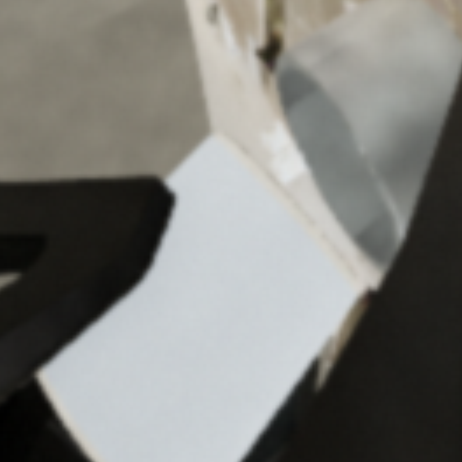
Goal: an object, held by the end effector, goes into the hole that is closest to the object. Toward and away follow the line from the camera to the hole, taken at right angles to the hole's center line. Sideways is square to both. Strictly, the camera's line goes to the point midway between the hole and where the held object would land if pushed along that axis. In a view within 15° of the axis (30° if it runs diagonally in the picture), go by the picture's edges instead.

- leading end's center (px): x=288, y=205
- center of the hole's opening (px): x=333, y=162
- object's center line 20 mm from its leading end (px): x=183, y=330
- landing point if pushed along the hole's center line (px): x=330, y=172
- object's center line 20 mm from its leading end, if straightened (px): x=164, y=301
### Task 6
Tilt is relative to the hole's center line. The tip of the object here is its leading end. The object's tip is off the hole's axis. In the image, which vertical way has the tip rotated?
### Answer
Up
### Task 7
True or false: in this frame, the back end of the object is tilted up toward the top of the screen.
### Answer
False
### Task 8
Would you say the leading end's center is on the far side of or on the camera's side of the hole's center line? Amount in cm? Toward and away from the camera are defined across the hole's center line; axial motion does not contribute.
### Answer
Unclear from this view: probably between 0.20 cm to the far side and 1.20 cm to the far side. I'd look again from closer, or from another side.
